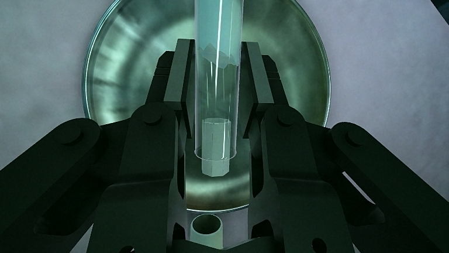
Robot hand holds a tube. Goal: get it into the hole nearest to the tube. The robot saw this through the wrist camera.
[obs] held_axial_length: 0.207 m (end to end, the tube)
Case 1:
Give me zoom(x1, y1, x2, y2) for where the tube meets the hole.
zoom(110, 30, 330, 250)
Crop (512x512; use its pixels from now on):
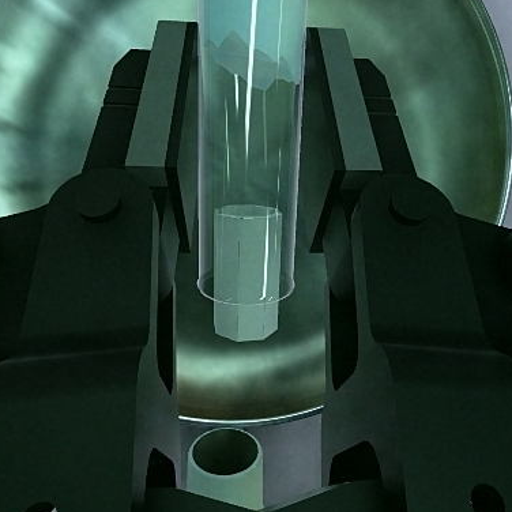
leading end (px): (245, 325)

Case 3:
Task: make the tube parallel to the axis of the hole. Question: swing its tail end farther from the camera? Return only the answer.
yes
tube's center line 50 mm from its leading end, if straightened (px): (251, 92)
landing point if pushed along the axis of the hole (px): (241, 459)
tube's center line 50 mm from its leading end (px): (250, 91)
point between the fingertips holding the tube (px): (251, 90)

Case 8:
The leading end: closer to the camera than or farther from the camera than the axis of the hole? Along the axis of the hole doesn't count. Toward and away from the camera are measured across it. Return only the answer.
closer

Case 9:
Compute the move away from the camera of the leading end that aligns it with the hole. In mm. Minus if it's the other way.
3
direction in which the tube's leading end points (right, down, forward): [-0.03, 0.97, 0.24]
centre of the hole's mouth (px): (225, 450)
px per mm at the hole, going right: 4.1
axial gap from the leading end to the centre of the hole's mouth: 34 mm

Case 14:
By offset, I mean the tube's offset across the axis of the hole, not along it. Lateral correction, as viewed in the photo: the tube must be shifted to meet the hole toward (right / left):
Left
